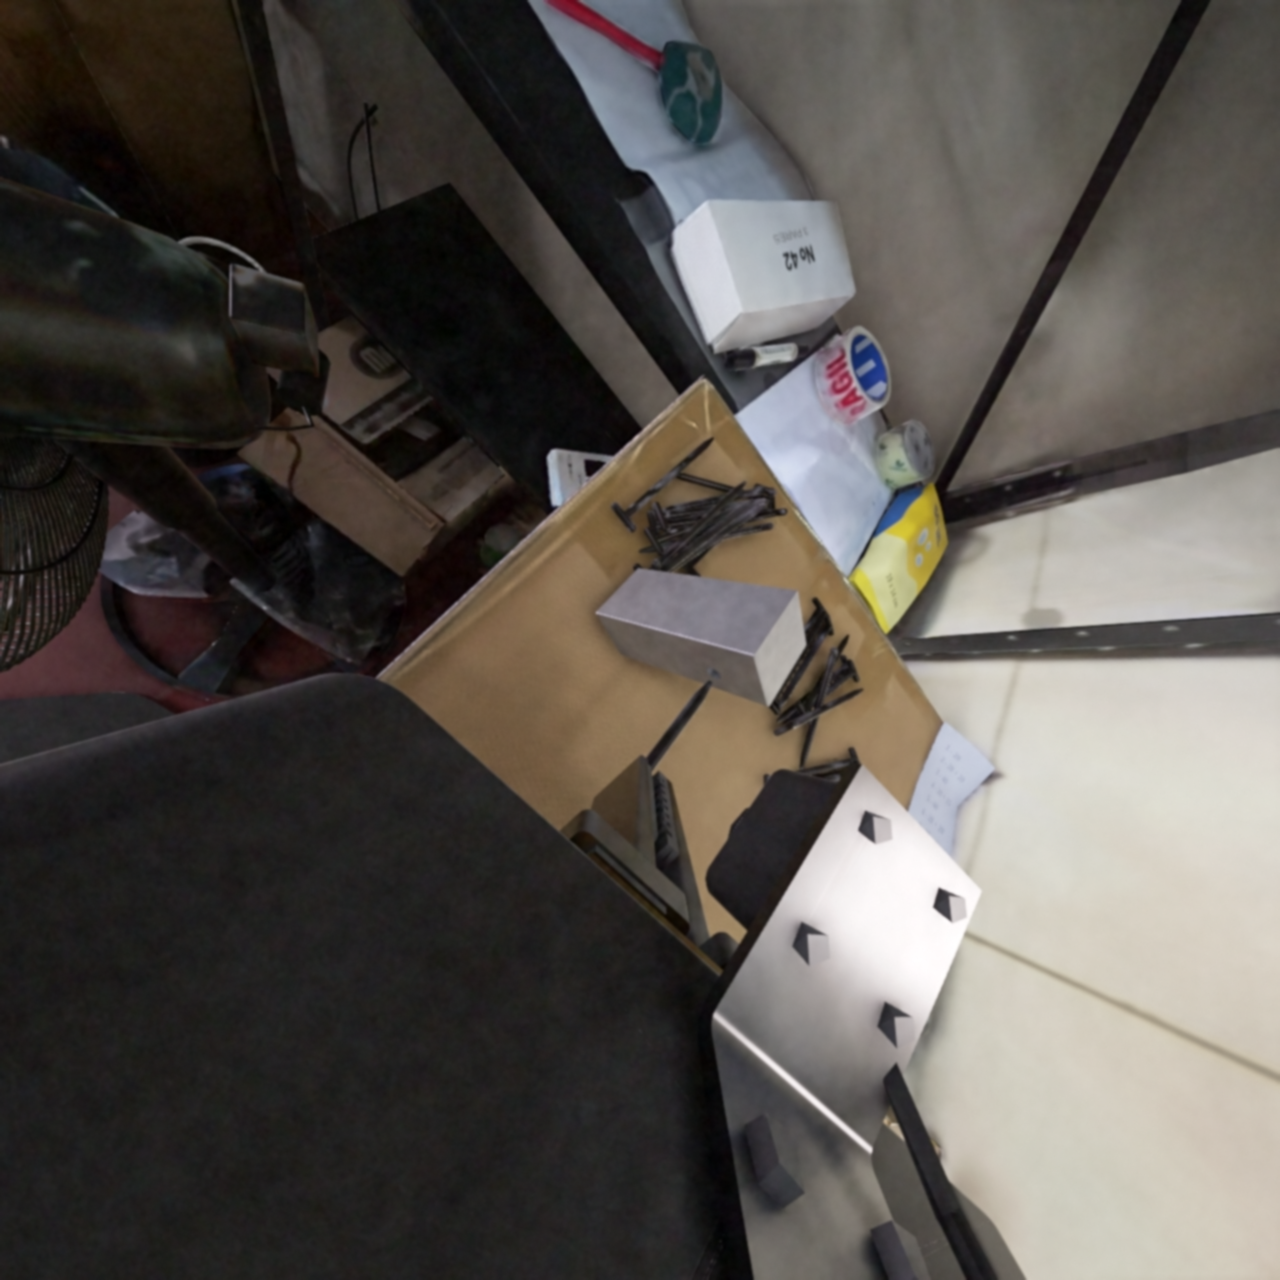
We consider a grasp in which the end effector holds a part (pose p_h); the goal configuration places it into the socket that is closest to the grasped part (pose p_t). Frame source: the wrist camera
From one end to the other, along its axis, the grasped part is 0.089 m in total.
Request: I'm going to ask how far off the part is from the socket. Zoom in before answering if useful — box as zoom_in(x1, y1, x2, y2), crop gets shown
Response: zoom_in(650, 630, 750, 730)
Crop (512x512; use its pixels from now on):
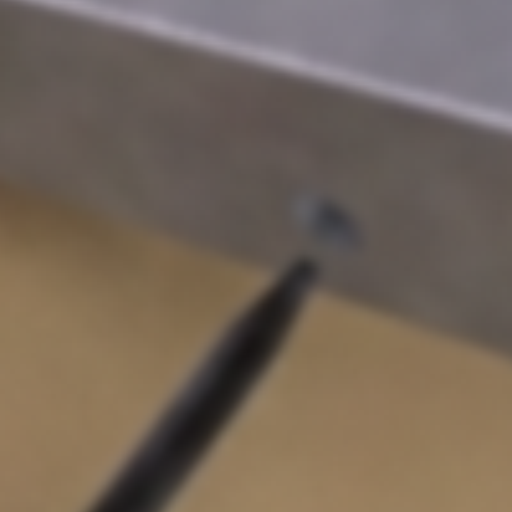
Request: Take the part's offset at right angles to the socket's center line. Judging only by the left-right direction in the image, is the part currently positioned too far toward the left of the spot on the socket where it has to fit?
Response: No
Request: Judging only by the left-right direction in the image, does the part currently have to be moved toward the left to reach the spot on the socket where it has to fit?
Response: Yes
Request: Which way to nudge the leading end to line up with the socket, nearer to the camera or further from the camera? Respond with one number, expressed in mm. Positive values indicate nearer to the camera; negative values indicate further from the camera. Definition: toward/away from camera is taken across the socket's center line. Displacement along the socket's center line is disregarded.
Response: -4
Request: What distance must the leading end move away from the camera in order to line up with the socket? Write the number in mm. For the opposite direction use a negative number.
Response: 4
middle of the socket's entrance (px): [327, 222]
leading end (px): [312, 262]
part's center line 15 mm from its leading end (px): [210, 399]
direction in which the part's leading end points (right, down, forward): [0.61, -0.67, 0.43]
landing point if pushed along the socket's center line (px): [349, 209]
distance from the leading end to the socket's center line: 4 mm
